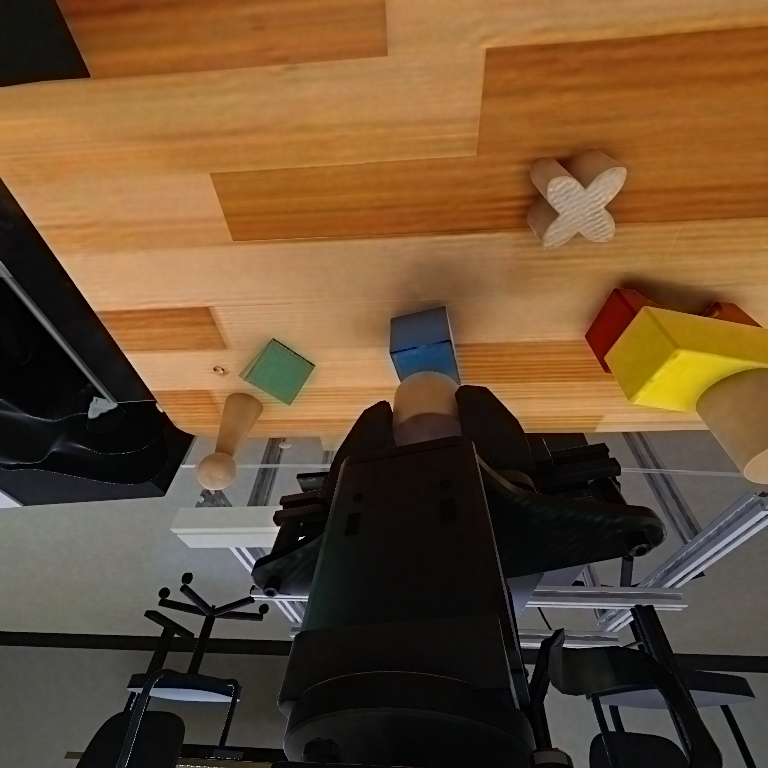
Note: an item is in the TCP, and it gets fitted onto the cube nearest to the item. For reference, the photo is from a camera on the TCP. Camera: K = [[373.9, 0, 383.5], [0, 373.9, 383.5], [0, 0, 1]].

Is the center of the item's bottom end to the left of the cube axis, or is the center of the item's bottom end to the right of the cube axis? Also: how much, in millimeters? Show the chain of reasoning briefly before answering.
Leading end at (427, 400), cube at (426, 370)
Gap along the axis ≈ 23.4 mm
Pushed straight on, it lands at (425, 364)
Its miss has a component of 0.4 px to the left
Scale that way ≈ 2.11 px/mm
Offset = 0.4 / 2.11 = 0.2 mm
Answer: Left, 0.2 mm
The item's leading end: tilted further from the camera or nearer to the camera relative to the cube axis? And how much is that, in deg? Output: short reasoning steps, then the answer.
If it were straight, the item would be seen about 47° from end-on
It's seen about 32° from end-on
Its rear end leans 47 - 32 = 15° nearer to the camera, so its leading end points further from the camera
Answer: Further, 15°
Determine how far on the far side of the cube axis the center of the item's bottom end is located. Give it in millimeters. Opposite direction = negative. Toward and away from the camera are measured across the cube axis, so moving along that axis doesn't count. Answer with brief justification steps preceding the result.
Leading end at (427, 400), cube at (426, 370)
Gap along the axis ≈ 23.4 mm
Pushed straight on, it lands at (425, 364)
Its miss has a component of 5.7 px nearer to the camera
Scale that way ≈ 1.57 px/mm
Offset = 5.7 / 1.57 = 3.6 mm
Answer: -3.6
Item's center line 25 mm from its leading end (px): (430, 436)
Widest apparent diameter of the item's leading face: 68 px
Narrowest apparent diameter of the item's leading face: 57 px
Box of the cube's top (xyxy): [388, 339, 462, 396]
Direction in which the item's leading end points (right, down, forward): [0.07, -0.49, 0.87]
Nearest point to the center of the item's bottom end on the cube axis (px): (428, 406)
